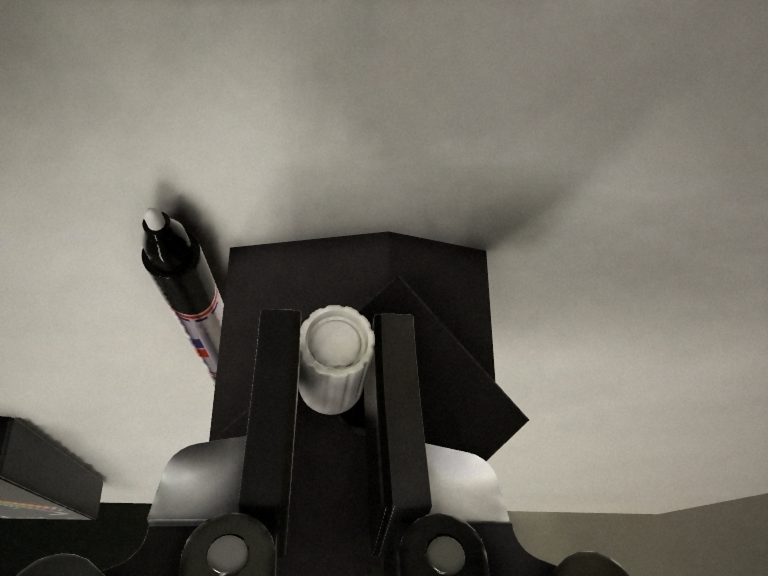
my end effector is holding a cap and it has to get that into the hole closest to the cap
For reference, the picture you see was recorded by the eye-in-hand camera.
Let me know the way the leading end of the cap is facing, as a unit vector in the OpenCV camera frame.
[-0.11, 0.39, 0.91]
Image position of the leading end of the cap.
[330, 382]
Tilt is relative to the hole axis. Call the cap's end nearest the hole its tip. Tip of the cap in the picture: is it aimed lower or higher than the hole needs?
lower
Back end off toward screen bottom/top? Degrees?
Toward screen top, 16°
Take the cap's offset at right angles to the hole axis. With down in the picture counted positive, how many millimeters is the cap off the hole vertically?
-4 mm
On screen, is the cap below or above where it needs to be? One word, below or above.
above
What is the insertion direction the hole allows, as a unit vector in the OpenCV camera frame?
[-0.07, 0.12, 0.99]
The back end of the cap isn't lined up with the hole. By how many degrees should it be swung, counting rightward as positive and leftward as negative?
-3°
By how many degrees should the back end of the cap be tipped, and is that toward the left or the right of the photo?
3°, toward the left.
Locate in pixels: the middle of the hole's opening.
[368, 401]
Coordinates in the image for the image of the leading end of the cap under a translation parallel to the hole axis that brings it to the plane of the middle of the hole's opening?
[331, 382]
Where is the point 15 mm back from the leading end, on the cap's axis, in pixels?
[333, 361]
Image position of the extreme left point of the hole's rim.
[334, 401]
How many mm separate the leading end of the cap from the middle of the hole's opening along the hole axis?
Unclear from nearly end-on: probably 0 to 15 mm. A look from the side would help.
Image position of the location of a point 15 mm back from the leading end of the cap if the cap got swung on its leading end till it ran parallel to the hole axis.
[330, 384]
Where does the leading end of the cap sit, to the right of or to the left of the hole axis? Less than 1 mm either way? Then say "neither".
Left
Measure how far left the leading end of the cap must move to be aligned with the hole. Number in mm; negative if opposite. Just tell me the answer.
-8
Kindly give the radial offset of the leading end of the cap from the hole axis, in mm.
9
